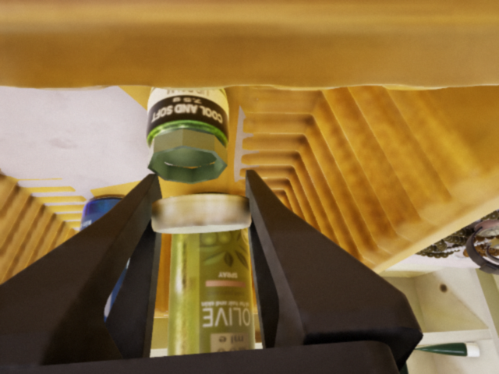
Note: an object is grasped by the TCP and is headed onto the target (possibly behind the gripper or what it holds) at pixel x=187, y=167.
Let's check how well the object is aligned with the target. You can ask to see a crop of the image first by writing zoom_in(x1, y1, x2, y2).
zoom_in(110, 120, 280, 290)
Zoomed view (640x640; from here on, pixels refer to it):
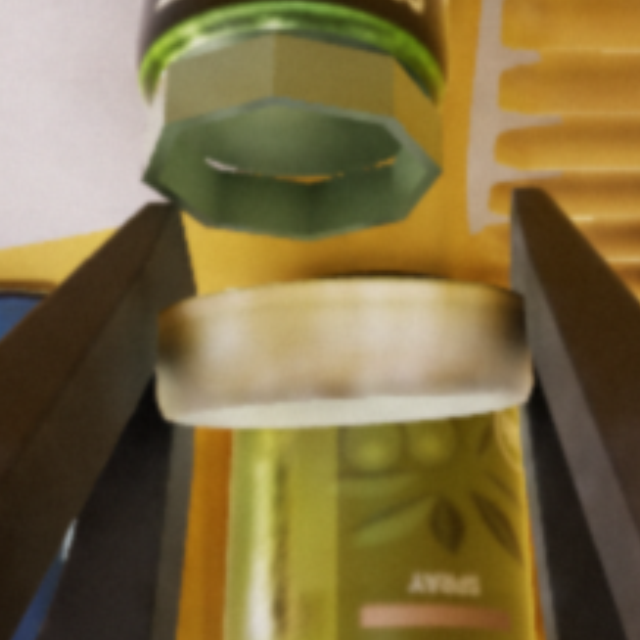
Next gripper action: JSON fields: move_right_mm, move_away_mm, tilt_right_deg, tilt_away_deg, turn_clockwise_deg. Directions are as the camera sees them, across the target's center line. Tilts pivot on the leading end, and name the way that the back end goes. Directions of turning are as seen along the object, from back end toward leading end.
{"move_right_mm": -4.8, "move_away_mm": -0.4, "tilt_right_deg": -2, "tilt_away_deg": -14, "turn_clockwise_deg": 0}
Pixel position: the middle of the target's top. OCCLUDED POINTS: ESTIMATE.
(293, 177)
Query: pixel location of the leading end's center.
(345, 309)
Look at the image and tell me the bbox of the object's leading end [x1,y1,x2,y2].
[155, 275, 528, 335]
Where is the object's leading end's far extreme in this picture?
(340, 335)
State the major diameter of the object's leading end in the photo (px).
373 px
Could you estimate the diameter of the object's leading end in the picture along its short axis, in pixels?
59 px
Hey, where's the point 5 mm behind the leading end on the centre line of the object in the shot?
(347, 365)
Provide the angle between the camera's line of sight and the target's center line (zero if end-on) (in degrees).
62°
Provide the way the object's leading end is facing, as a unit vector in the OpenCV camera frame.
[-0.06, -0.98, 0.19]
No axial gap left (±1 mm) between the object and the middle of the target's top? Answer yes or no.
No
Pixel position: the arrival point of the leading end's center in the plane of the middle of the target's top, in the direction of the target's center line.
(345, 181)
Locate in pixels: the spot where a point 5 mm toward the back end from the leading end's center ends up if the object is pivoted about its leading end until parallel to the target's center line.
(345, 362)
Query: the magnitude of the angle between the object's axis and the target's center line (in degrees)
14°
